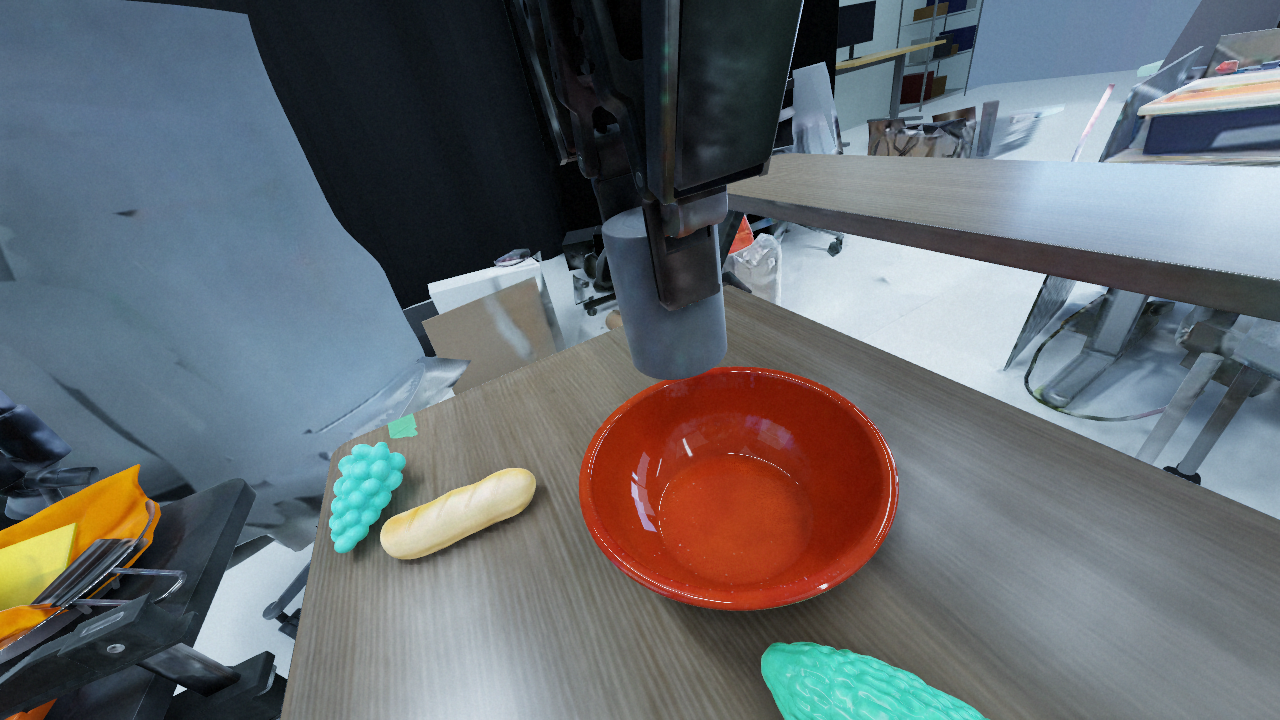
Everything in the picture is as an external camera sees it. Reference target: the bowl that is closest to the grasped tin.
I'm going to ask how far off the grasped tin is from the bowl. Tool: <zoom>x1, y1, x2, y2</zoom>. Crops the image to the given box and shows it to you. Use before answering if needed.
<zoom>380, 50, 1050, 720</zoom>
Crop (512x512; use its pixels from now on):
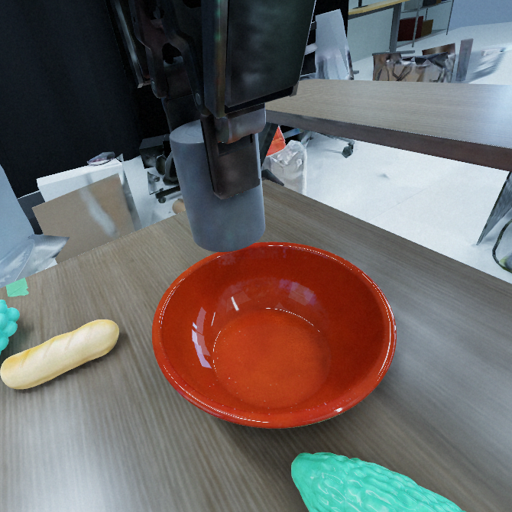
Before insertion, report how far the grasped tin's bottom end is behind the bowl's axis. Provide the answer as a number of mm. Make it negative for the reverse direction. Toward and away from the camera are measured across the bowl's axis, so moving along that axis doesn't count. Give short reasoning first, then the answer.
Bottom at (228, 230), bowl at (263, 306)
Gap along the axis ≈ 67.7 mm
Pushed straight in, it lands at (242, 311)
Its miss has a component of 3.0 px toward the viewer
Scale that way ≈ 1.06 px/mm
Offset = 3.0 / 1.06 = 2.8 mm
Answer: -2.8
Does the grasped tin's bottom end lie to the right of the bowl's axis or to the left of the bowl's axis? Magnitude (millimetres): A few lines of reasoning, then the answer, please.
Bottom at (228, 230), bowl at (263, 306)
Gap along the axis ≈ 67.7 mm
Pushed straight in, it lands at (242, 311)
Its miss has a component of 21.4 px to the left
Scale that way ≈ 1.45 px/mm
Offset = 21.4 / 1.45 = 14.8 mm
Answer: 14.8 mm left
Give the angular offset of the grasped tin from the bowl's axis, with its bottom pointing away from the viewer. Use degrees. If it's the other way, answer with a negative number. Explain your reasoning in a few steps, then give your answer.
If it were straight, the grasped tin would be seen about 58° from end-on
It's seen about 58° from end-on
Its top leans 58 - 58 = 0°
Answer: 0
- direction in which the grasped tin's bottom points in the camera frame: [0.18, 0.83, 0.53]
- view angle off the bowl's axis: 44 degrees
